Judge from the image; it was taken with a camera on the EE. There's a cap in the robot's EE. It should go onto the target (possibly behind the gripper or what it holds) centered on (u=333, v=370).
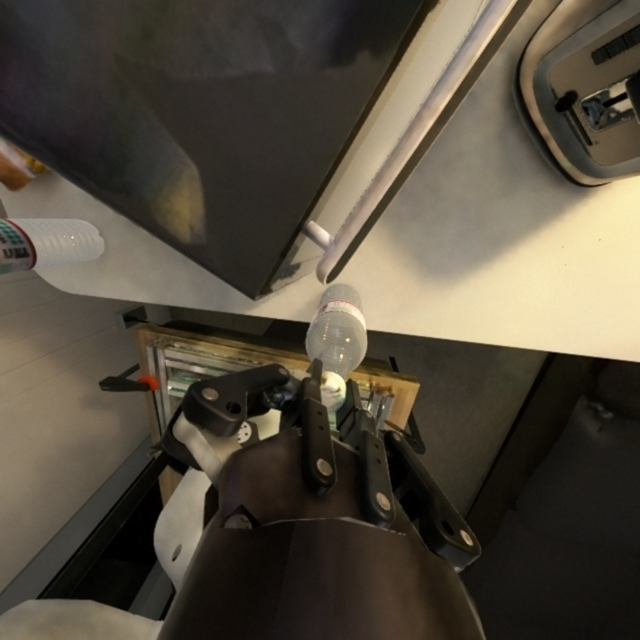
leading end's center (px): (327, 386)
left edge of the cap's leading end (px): (309, 384)
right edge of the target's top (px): (347, 372)
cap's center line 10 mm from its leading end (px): (326, 395)
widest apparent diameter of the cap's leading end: 36 px
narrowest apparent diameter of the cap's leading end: 30 px
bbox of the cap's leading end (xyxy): [309, 371, 345, 401]
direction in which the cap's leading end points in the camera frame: [0.13, -0.36, 0.92]
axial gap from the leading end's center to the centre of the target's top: 26 mm
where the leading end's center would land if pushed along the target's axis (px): (330, 367)
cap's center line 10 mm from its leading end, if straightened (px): (326, 395)

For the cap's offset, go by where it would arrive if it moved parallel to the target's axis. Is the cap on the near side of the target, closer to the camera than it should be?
Yes

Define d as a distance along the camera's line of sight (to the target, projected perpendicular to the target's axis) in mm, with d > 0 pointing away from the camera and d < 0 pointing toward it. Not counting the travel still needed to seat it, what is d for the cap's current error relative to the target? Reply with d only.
-2
